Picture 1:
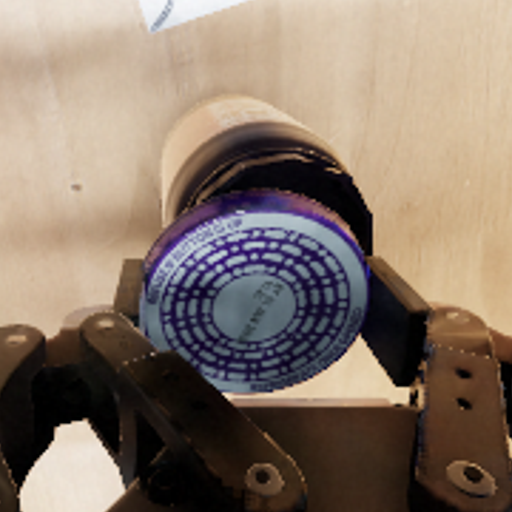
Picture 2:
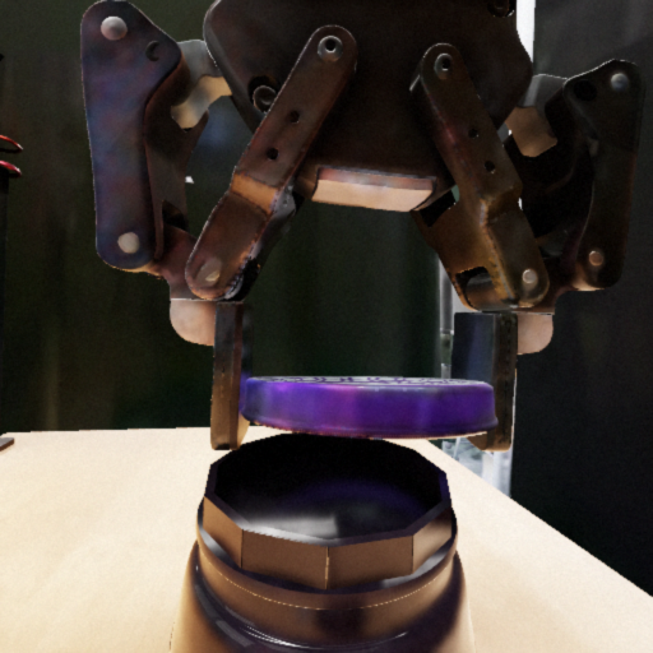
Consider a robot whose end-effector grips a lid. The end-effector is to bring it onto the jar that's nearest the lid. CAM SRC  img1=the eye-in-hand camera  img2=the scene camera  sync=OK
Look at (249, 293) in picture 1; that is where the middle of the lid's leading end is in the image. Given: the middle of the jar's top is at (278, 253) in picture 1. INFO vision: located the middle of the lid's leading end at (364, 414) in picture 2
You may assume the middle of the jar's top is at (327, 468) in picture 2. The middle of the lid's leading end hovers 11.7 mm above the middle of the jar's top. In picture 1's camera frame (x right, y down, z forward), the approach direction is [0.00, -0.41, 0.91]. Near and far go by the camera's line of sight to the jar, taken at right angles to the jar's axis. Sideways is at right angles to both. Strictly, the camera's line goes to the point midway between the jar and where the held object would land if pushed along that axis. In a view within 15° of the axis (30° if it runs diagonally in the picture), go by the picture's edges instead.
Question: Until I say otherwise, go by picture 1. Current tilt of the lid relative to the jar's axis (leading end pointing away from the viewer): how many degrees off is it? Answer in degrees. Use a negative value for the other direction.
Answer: -7
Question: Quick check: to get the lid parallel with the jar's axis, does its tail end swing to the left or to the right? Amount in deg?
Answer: 3 degrees right
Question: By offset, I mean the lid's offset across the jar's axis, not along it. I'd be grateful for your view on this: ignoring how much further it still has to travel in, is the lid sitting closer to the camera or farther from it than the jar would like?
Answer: farther
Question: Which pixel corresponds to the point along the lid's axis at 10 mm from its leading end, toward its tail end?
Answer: (255, 313)
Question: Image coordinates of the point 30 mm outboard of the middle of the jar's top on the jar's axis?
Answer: (303, 297)
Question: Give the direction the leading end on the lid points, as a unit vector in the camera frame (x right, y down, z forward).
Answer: [0.00, -0.52, 0.85]
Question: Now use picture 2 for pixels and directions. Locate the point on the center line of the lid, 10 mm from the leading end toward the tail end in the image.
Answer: (364, 378)
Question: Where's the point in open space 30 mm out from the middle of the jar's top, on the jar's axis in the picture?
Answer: (331, 350)
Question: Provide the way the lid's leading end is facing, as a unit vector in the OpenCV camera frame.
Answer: [-0.02, 0.99, -0.13]
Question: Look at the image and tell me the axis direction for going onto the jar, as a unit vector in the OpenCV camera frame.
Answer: [-0.03, 1.00, 0.00]
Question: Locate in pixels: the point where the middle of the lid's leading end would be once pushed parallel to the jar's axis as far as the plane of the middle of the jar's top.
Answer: (362, 455)
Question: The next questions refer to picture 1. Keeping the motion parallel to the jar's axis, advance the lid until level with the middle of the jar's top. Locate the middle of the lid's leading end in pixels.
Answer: (243, 276)
